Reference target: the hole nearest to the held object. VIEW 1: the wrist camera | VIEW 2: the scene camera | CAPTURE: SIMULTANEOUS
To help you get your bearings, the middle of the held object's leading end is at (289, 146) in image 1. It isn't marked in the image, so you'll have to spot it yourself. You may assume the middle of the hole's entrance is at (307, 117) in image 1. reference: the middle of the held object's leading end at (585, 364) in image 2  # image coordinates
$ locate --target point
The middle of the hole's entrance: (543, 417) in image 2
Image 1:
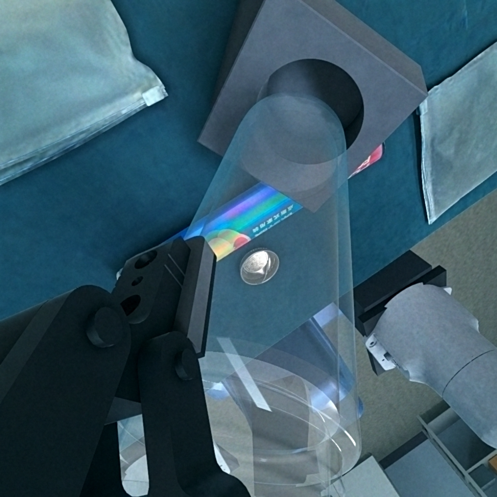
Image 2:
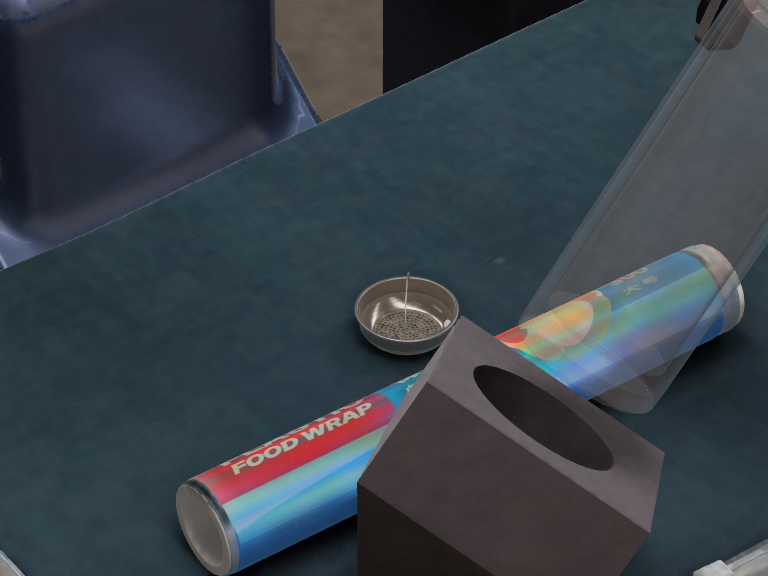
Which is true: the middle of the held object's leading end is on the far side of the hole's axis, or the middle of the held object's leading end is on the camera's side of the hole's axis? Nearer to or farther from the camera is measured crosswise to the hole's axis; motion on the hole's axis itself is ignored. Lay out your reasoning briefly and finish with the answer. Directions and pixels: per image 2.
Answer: Image 2: leading end at (585, 364), hole at (543, 417)
Image 1: leading end at (289, 146), hole at (307, 117)
Let g be the gap along the axis, d the offset away from image 2's camera, and s the offset to the right in image 2
s ≈ 1.3 mm
In image 2 it looks 27.8 mm out along the axis: 0.96 g + 0.27 d = 27.8
In image 1 it looks 18.9 mm out along the axis: 0.42 g + 0.83 d - 0.37 s = 18.9
Solving: g = 26.1 mm, d = 10.1 mm
Answer: Far side
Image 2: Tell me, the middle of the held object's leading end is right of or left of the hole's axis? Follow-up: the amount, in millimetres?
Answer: Right, 1.3 mm
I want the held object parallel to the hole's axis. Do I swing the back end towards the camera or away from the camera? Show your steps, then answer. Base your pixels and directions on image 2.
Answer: Leading end at (585, 364)
50 mm back along its center line: (649, 268)
If it were straight, that would be at (653, 268)
The difference has a component of 2.0 px towards the camera
At about 0.52 px/mm, that's 2.0 / 0.52 = 3.8 mm
Its back end leans asin(3.8 / 50) = 4° that way, so its leading end points away from the camera
Answer: Away
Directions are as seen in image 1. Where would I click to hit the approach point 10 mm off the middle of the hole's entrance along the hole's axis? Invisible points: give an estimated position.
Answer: (305, 124)
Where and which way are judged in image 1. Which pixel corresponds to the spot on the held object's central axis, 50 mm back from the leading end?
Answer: (280, 189)
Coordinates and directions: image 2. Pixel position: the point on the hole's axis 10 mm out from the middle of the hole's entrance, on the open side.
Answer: (557, 398)
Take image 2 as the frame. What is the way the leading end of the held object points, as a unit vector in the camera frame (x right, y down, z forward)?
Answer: [-0.50, 0.79, 0.34]
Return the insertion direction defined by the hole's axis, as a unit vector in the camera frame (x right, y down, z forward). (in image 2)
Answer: [-0.54, 0.80, 0.27]
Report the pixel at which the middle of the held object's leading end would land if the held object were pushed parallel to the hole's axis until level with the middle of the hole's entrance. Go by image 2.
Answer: (550, 413)
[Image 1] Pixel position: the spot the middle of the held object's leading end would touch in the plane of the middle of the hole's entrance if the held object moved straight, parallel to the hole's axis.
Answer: (296, 127)
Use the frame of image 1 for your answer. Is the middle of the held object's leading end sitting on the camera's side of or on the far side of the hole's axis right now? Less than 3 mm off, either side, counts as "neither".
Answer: Far side
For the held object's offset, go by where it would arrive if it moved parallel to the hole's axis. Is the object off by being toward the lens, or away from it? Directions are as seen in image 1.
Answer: Away from the lens, 9.0 mm.
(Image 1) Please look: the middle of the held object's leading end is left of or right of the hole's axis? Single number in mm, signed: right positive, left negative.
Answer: -5.1
